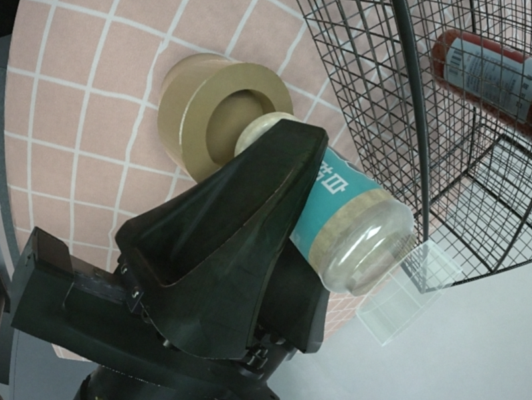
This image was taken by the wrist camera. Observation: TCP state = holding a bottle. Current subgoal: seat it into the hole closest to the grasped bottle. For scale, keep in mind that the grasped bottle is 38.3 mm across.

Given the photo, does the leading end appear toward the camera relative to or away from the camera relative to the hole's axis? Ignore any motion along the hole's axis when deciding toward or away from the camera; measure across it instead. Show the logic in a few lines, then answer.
Leading end at (269, 146), hole at (244, 132)
Gap along the axis ≈ 10.9 mm
Pushed straight in, it lands at (255, 140)
Its miss has a component of 14.0 px away from the camera
Scale that way ≈ 1.54 px/mm
Offset = 14.0 / 1.54 = 9.1 mm
Final answer: away
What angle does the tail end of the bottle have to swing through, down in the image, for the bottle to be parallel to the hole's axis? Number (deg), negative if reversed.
-12
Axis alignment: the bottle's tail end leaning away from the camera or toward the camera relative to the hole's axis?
toward
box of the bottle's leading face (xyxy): [233, 111, 301, 178]
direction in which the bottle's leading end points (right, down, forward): [-0.47, -0.54, 0.70]
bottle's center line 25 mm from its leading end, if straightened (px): (306, 164)
